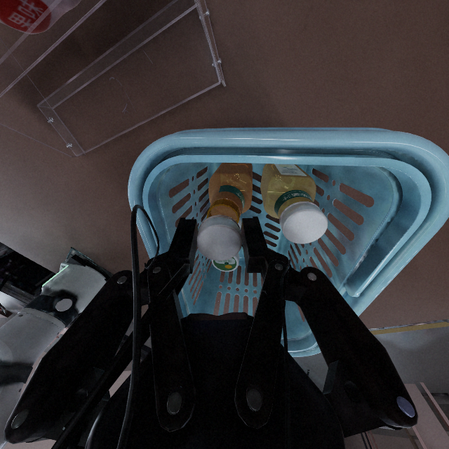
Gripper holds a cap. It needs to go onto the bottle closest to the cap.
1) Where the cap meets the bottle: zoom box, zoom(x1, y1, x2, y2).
zoom(180, 170, 280, 270)
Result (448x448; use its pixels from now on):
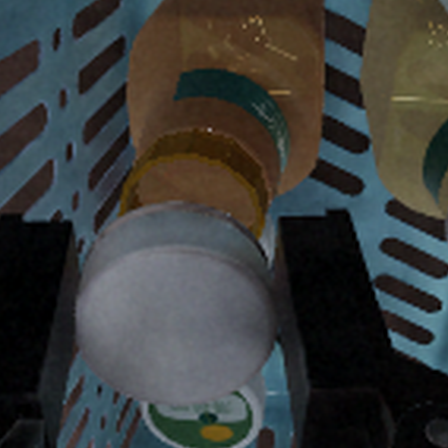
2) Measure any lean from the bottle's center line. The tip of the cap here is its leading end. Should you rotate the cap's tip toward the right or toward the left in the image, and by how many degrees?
Toward the right, 8.8°
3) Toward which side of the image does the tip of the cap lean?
Left
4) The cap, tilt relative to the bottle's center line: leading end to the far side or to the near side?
Far side
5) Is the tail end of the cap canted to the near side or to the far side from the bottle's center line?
Near side
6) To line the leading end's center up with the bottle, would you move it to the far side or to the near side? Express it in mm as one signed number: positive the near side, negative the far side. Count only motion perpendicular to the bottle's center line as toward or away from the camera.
5.8
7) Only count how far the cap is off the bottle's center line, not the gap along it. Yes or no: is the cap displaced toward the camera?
No
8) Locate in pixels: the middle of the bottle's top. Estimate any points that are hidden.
[190, 220]
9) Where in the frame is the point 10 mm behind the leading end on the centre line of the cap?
[176, 312]
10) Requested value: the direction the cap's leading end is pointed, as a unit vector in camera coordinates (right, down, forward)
[-0.02, -0.52, 0.86]
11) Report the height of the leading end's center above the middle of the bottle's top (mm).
16.0 mm
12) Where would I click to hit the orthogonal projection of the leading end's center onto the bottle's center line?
[177, 260]
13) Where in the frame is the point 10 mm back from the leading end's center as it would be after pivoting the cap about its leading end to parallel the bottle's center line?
[167, 313]
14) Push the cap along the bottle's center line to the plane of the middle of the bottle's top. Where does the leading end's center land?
[189, 242]
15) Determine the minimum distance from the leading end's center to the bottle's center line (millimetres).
6.0 mm
